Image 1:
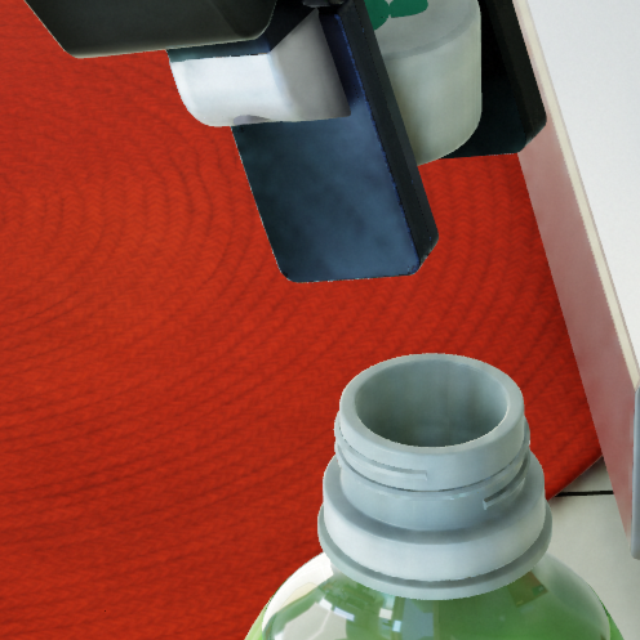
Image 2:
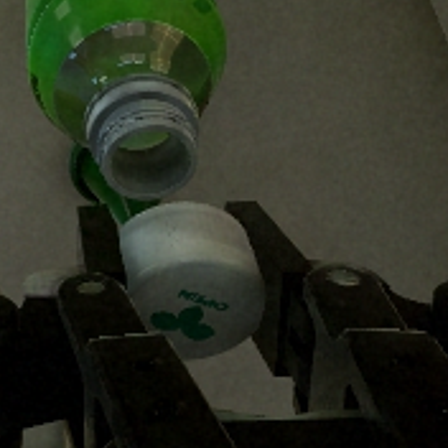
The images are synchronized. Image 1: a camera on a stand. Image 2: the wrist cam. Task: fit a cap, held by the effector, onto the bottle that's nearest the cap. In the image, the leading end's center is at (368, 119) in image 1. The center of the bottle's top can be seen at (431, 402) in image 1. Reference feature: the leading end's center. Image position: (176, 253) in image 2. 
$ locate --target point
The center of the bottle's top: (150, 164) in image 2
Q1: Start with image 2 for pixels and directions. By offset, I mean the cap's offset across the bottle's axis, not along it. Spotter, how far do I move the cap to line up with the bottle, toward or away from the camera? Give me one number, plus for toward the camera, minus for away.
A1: -8.6 mm
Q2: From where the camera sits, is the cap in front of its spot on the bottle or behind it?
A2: in front
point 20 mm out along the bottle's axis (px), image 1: (431, 279)
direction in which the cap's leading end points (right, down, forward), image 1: [0.04, 0.84, 0.55]
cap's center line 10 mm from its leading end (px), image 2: (184, 287)
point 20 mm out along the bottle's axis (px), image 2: (161, 213)
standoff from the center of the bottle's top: 4.32 cm
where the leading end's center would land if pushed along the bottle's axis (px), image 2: (148, 138)
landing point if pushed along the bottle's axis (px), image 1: (372, 391)
